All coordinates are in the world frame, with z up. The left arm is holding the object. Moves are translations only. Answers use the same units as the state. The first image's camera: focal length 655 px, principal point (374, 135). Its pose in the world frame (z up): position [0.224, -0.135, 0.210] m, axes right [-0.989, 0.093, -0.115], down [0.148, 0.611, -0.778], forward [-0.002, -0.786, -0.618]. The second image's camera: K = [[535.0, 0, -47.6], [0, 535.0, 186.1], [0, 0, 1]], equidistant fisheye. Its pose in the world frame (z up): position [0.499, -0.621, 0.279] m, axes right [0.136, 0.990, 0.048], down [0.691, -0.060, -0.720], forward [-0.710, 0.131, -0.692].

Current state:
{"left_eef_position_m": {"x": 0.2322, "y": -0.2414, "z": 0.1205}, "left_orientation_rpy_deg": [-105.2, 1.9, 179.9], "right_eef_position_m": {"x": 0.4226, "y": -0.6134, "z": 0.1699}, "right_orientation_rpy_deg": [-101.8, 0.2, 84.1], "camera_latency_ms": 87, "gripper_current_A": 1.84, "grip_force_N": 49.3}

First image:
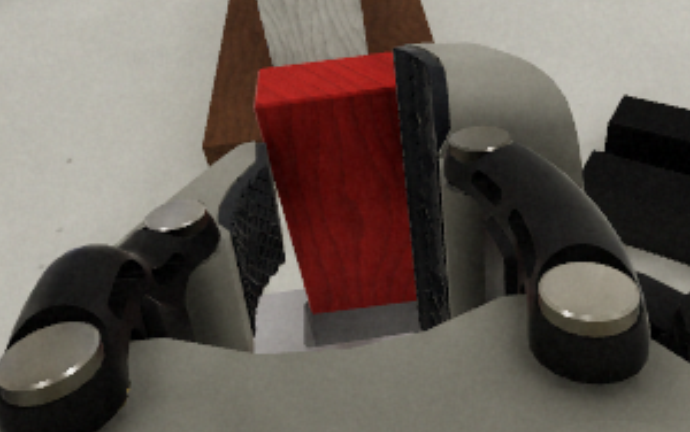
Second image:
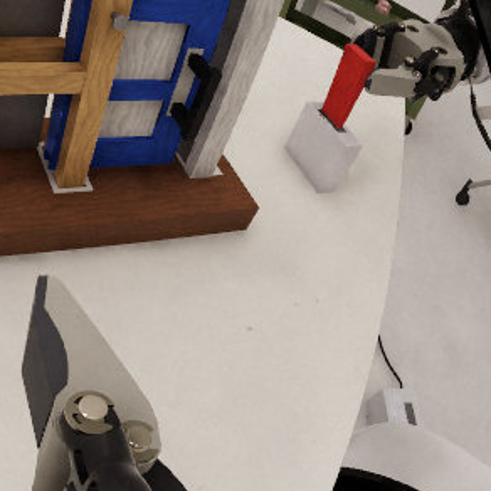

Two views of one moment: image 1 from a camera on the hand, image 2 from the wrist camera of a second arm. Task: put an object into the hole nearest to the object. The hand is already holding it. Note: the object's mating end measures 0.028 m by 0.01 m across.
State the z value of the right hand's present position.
0.1699
